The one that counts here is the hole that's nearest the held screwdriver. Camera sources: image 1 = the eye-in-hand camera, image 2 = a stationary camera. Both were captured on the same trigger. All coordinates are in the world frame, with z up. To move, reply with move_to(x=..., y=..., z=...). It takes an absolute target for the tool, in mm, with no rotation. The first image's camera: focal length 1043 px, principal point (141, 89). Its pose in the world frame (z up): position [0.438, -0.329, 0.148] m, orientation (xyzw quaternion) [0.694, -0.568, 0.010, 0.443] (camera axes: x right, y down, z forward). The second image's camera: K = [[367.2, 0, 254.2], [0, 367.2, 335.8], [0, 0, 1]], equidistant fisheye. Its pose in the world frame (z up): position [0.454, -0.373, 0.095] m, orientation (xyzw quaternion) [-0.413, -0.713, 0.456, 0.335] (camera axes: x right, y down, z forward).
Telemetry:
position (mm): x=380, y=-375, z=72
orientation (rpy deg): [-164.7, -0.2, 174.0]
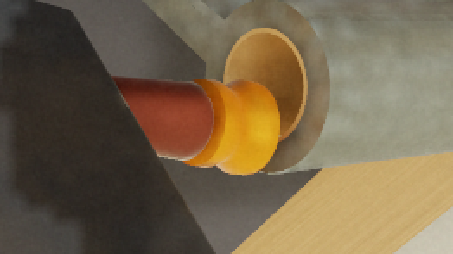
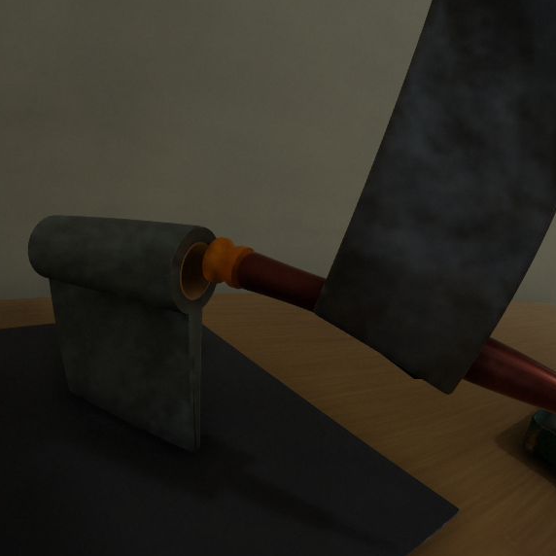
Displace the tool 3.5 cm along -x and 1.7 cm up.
move_to(x=345, y=-375, z=89)
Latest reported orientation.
[-164.7, -0.2, 174.0]
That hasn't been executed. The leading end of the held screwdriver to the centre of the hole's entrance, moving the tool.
move_to(x=384, y=-377, z=69)
